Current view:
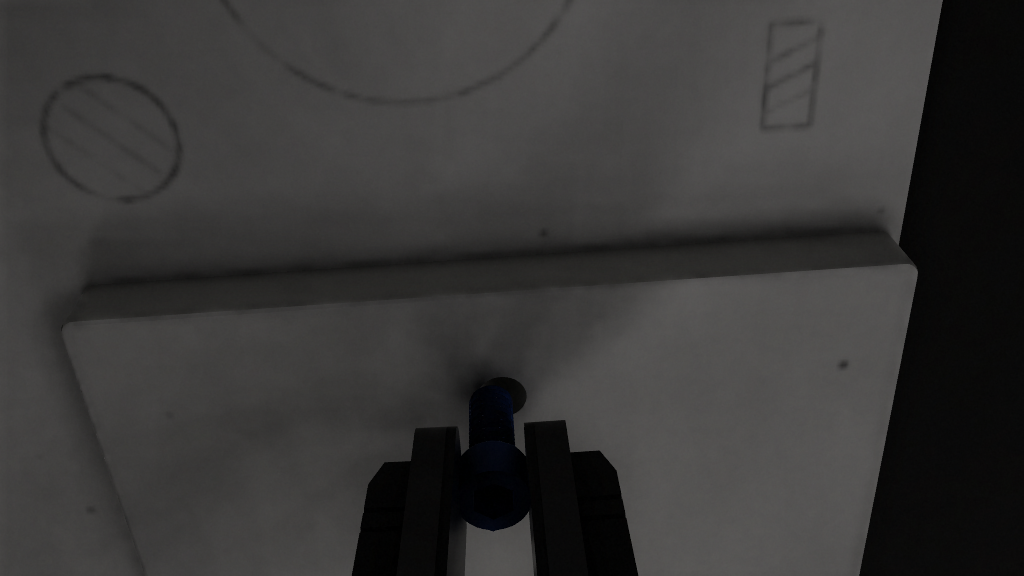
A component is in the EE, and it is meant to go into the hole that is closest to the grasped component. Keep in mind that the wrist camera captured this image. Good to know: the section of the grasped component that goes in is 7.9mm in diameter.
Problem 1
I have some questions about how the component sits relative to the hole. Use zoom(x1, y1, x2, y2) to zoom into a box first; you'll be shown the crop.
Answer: zoom(350, 310, 580, 540)
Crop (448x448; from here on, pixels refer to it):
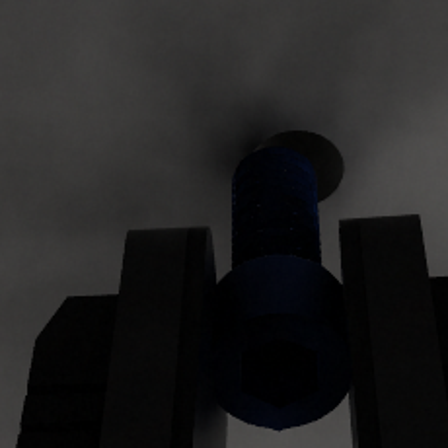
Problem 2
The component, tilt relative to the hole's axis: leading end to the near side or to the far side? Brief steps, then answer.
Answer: Leading end at (274, 177)
20 mm back along its center line: (278, 312)
If it were straight, that would be at (282, 320)
The difference has a component of 8.8 px to the near side
At about 8.95 px/mm, that's 8.8 / 8.95 = 1.0 mm
Its tail end leans asin(1.0 / 20) = 3° that way, so its leading end points to the far side
Answer: Far side
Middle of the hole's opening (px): (295, 170)
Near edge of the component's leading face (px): (271, 142)
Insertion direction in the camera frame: [-0.05, -0.51, 0.86]
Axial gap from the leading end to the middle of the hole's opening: 1.5 mm
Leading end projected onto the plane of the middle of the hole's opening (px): (273, 168)
